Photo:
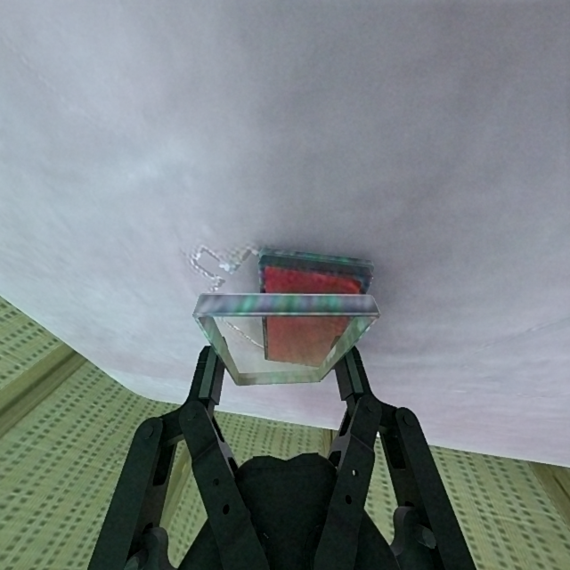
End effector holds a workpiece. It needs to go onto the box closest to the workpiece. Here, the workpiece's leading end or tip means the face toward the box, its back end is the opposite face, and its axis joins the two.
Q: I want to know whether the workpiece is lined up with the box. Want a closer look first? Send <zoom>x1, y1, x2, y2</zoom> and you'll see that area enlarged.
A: <zoom>130, 180, 460, 510</zoom>
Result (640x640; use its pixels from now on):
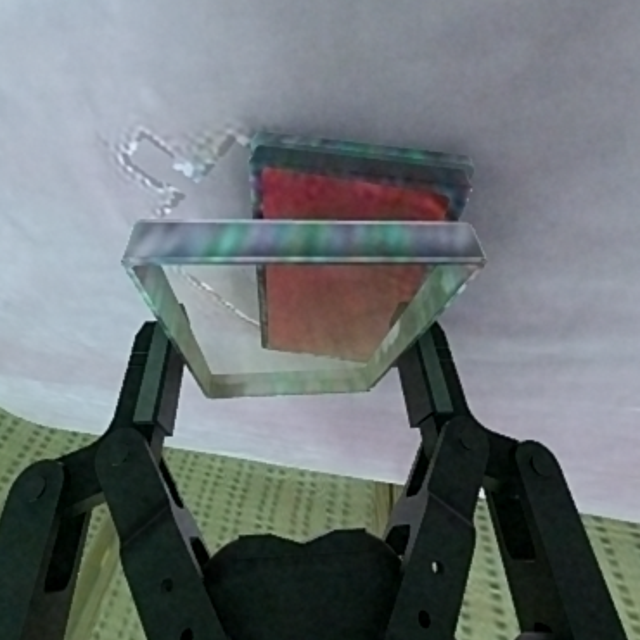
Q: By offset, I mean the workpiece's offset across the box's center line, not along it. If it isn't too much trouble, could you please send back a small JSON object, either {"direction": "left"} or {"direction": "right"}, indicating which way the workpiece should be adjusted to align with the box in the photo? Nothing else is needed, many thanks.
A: {"direction": "right"}
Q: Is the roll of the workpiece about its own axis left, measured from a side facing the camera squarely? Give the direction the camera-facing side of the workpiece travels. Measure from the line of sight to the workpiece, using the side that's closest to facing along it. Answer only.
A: No
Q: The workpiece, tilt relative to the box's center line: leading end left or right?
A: Left
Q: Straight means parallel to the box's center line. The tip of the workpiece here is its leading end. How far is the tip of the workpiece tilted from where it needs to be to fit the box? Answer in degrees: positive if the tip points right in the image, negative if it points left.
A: -13°
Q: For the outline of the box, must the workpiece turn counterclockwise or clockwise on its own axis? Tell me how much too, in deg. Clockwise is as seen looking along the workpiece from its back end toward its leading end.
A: 3° counterclockwise
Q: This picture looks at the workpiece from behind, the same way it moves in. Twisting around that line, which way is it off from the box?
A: Clockwise.
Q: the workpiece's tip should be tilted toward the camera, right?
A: no
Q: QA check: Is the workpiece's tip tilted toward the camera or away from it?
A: The tip is tilted 12° toward the camera.
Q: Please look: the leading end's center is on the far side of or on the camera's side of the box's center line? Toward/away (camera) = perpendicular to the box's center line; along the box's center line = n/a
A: Camera's side
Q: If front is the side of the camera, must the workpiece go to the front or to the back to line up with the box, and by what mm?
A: To the back, 9.0 mm.
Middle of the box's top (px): (338, 288)
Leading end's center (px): (295, 325)
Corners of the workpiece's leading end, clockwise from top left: (129, 218), (477, 221), (367, 372), (208, 375)
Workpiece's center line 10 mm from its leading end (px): (296, 353)
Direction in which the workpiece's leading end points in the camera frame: [-0.04, -0.77, 0.64]
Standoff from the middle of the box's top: 28.0 mm
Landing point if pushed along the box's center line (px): (308, 269)
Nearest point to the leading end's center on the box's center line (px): (331, 346)
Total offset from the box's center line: 17.1 mm
